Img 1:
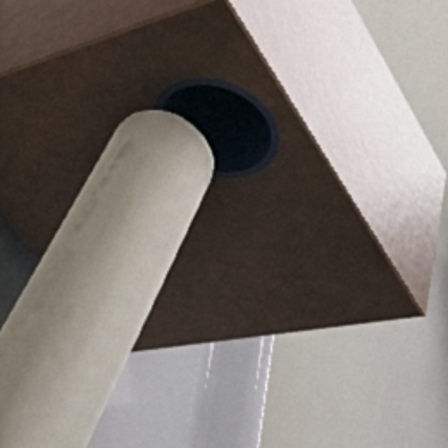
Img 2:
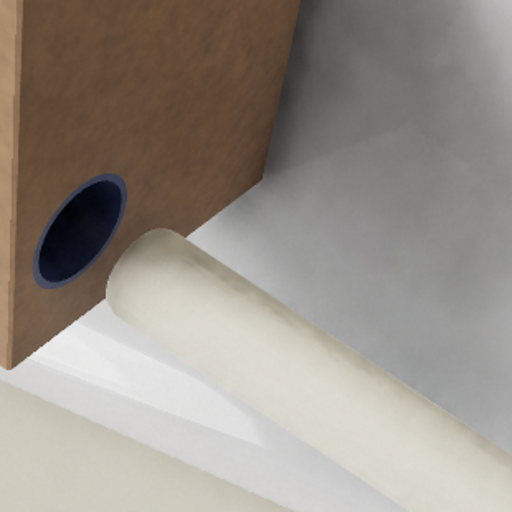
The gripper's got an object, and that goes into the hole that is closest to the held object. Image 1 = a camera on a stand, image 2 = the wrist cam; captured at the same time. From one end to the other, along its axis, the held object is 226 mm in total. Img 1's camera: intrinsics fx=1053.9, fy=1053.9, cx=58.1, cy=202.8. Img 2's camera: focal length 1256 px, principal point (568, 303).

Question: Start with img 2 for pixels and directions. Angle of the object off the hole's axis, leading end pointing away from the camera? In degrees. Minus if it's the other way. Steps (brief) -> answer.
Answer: If it were straight, the object would be seen about 66° from end-on
It's seen about 71° from end-on
Its tail end leans 71 - 66 = 5° further from the camera, so its leading end points nearer to the camera
Final answer: -5
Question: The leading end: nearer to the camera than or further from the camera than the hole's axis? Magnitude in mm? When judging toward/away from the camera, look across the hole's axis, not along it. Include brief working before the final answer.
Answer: Img 2: leading end at (130, 263), hole at (81, 231)
Img 1: leading end at (169, 143), hole at (214, 130)
Let g be the gap along the axis, d the offset away from img 2's camera, and s the offset downward in img 2
s ≈ -0.1 mm
In img 2 it looks 7.6 mm out along the axis: 0.9 g + 0.44 d = 7.6
In img 1 it looks -5.1 mm across the axis (right is positive): -0.99 d + 0.16 s = -5.1
Solving: g = 5.9 mm, d = 5.1 mm
Final answer: 5.1 mm further
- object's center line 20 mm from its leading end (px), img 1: (114, 248)
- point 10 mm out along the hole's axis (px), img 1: (196, 180)
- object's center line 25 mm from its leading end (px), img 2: (280, 362)
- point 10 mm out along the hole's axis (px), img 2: (140, 271)
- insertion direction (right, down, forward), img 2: [-0.84, -0.53, 0.11]
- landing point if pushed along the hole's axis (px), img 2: (96, 240)
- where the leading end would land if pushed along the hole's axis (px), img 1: (180, 114)
